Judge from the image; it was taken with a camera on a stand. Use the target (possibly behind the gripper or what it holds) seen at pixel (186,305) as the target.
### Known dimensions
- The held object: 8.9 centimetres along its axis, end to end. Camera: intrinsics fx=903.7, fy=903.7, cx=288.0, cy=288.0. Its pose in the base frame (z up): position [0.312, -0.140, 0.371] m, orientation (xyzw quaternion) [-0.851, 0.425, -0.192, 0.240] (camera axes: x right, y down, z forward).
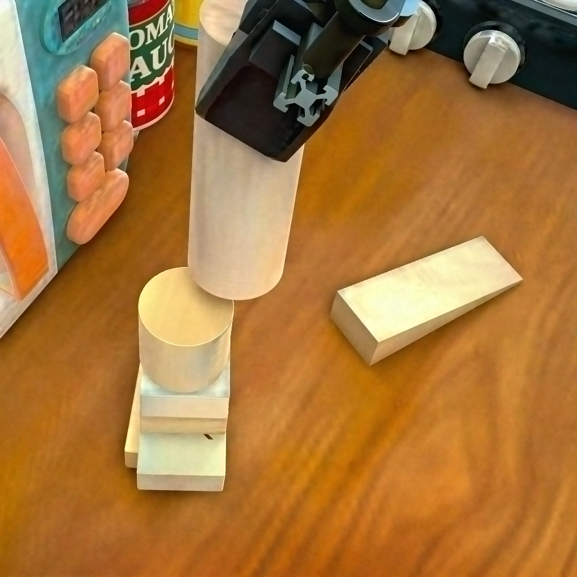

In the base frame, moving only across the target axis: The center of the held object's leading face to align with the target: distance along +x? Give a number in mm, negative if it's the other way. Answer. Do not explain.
-17.4
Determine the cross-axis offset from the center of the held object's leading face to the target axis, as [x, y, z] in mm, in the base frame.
[-17.4, 5.4, 0.0]
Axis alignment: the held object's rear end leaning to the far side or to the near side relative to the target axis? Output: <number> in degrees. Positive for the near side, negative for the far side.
-5
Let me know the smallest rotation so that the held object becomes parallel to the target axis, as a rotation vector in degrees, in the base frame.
[3, -4, 0]
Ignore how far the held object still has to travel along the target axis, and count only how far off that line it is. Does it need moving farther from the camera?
No.
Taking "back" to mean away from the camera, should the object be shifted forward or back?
forward
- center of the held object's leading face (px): (235, 263)
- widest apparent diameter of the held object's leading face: 96 px
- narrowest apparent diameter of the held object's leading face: 71 px
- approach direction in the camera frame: [-0.12, 0.57, 0.81]
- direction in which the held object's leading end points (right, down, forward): [-0.12, 0.64, 0.76]
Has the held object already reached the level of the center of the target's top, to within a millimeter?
no
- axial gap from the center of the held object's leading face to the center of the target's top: 8.1 mm
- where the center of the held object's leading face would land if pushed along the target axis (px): (233, 279)
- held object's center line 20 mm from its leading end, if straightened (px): (240, 223)
